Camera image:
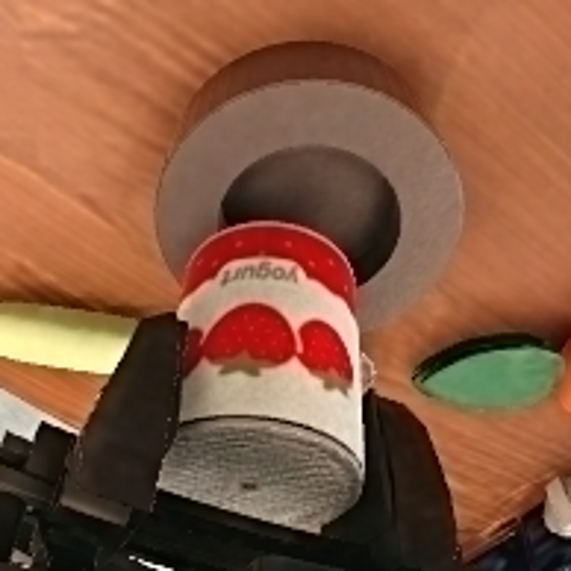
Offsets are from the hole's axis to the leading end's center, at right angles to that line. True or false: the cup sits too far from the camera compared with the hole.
True

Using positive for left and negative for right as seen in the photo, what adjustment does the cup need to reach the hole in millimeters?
-11 mm

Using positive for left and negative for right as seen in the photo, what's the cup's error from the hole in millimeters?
+11 mm

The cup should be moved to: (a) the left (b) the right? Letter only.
b

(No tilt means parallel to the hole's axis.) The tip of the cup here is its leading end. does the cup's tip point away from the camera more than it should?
no

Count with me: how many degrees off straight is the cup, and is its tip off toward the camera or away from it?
4 degrees, toward the camera.

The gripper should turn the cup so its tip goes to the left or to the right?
So the tip goes to the left.

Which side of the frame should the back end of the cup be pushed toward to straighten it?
Right
